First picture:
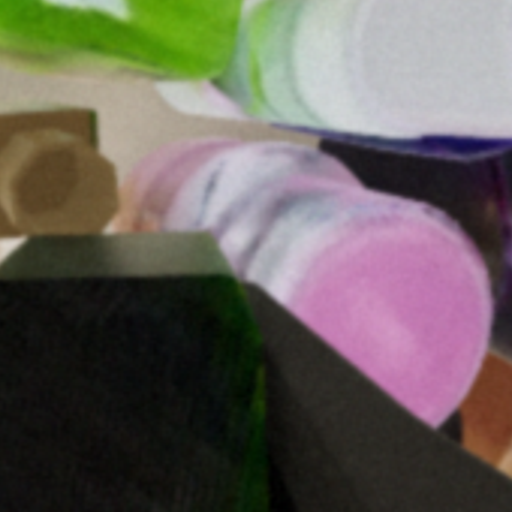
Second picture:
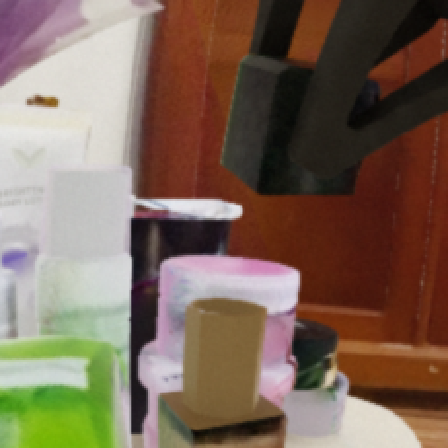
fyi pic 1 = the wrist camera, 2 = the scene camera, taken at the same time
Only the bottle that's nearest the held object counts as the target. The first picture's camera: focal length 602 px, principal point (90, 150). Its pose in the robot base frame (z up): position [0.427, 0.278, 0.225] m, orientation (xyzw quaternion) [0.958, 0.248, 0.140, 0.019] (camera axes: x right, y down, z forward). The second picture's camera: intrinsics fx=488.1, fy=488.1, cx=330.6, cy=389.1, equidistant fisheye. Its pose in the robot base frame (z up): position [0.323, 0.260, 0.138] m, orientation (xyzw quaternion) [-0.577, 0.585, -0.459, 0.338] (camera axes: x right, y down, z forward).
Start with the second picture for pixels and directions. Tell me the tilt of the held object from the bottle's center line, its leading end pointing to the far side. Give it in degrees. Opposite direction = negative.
21

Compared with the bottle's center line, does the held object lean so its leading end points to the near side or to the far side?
Far side

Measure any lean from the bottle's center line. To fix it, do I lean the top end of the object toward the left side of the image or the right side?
Left side

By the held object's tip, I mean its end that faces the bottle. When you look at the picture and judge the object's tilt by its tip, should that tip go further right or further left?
The tip should go further right.

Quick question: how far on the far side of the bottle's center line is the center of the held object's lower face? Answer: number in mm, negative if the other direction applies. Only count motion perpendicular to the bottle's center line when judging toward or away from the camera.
6

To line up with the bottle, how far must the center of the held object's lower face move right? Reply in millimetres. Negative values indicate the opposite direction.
-13

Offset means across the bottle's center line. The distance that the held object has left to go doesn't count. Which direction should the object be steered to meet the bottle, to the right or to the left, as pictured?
It should be steered to the left.

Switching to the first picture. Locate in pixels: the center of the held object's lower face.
(121, 342)

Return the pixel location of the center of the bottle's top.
(66, 195)

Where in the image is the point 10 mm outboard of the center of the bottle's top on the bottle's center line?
(78, 205)

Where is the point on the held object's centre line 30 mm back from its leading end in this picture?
(110, 447)

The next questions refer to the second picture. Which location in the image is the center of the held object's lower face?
(286, 177)

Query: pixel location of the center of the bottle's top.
(227, 306)

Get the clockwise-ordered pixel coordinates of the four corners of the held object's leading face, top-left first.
(218, 162), (307, 163), (356, 195), (259, 195)

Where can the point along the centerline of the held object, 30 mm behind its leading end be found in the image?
(309, 77)

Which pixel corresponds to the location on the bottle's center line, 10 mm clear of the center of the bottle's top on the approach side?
(230, 271)

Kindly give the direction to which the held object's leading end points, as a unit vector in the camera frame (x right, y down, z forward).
[-0.24, 0.73, 0.64]

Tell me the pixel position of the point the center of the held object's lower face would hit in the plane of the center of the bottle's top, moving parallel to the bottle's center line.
(270, 305)

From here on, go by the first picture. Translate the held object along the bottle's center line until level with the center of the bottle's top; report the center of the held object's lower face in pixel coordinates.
(63, 264)

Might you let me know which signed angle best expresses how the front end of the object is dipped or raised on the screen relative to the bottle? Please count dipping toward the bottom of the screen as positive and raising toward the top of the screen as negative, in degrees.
+6°

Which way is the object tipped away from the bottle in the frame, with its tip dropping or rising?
dropping

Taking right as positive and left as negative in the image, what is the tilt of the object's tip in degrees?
20°

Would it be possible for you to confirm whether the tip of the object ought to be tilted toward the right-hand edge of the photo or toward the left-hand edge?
It ought to be tilted toward the left-hand edge.
